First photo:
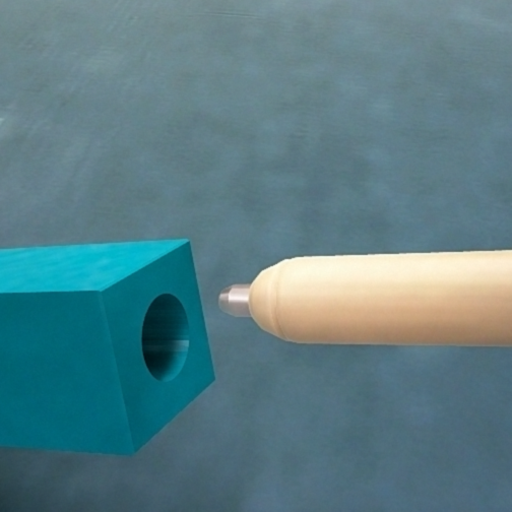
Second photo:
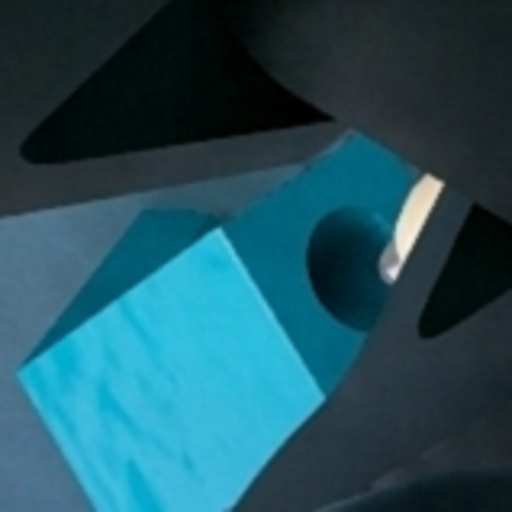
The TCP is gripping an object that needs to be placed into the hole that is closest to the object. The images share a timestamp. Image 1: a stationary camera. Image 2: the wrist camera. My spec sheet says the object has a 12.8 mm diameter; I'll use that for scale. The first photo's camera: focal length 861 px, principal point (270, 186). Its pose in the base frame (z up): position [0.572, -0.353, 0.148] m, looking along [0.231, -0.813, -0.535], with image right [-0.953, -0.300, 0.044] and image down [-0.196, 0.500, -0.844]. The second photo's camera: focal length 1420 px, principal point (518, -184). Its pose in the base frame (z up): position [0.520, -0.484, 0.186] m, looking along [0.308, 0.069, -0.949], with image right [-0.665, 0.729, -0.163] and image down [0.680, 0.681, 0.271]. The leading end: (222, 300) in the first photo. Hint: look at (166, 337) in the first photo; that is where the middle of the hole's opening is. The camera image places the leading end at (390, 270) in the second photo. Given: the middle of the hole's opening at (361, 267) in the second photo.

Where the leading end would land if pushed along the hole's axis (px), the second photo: (328, 307)
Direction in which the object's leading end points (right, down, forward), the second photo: [-0.61, 0.52, 0.60]
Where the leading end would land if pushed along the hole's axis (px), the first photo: (155, 301)
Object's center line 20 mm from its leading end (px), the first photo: (342, 299)
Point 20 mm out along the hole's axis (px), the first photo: (275, 337)
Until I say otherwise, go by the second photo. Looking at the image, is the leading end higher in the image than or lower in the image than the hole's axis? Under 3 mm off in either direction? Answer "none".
none
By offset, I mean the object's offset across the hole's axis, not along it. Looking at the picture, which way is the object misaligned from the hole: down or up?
Down
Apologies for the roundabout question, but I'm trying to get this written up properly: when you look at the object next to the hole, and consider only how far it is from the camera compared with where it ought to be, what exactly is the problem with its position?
It's too close to the camera
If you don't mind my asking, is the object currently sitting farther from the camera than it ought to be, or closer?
closer
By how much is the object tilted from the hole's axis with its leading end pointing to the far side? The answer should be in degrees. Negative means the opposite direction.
-1
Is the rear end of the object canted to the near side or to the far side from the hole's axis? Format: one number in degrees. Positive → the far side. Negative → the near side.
1
